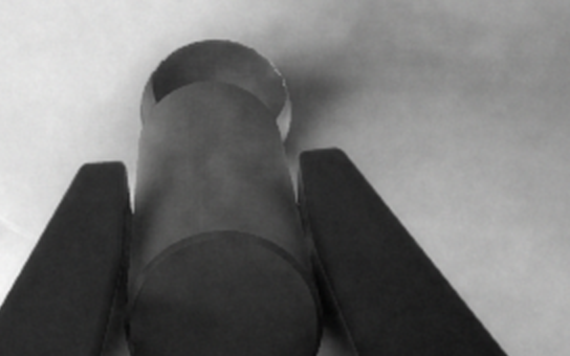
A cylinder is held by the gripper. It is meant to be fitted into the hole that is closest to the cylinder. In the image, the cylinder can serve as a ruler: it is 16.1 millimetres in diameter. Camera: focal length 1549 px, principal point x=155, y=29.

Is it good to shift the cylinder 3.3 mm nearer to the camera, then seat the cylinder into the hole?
No. Swing the cylinder's tail end 4° to the left, pivoting on its leading end. Then make that move, and slide it straight in.
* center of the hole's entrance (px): x=215, y=112
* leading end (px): x=210, y=149
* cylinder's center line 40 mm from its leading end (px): x=220, y=284
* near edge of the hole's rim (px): x=225, y=40
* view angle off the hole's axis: 17°
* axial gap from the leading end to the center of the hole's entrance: 3.9 mm
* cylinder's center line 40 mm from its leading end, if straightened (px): x=190, y=290
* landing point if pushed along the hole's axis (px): x=211, y=139
